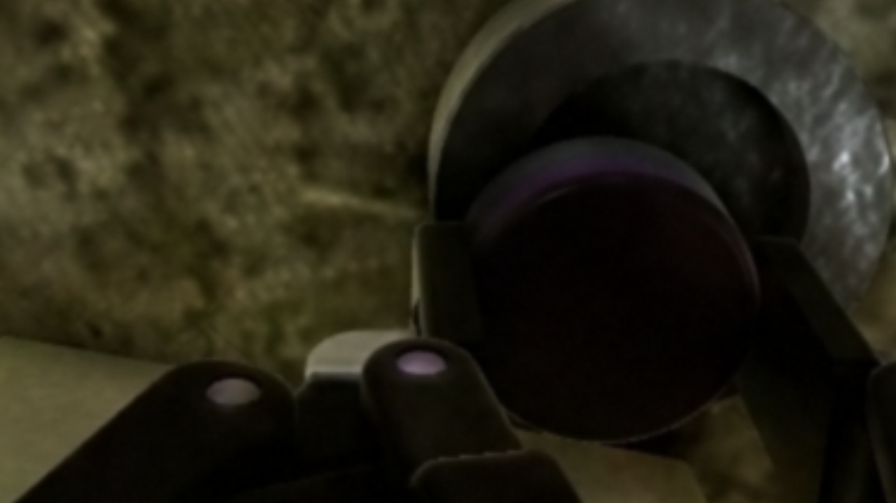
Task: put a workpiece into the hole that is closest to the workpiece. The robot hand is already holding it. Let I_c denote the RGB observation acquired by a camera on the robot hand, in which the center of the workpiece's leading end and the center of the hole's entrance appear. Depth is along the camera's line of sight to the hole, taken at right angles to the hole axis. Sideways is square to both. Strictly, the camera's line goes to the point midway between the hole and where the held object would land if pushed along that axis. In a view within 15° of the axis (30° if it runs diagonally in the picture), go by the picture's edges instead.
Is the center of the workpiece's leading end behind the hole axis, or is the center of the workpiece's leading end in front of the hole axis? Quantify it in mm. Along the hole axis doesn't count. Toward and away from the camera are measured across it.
4.1 mm behind
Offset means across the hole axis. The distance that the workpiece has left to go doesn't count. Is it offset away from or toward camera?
Away
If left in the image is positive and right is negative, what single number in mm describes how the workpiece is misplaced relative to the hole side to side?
+12.3 mm
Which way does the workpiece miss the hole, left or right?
left
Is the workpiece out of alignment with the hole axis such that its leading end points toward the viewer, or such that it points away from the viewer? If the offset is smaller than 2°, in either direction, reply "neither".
Toward
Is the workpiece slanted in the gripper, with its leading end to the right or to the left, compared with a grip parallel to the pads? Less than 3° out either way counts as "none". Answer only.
none
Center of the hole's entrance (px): x=661, y=203
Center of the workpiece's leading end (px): x=592, y=266
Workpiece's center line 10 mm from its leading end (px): x=605, y=302
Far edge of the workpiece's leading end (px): x=644, y=379
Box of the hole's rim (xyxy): [514, 61, 810, 339]
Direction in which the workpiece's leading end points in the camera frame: [-0.02, -0.27, 0.96]
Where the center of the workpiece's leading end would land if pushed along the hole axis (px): x=591, y=262
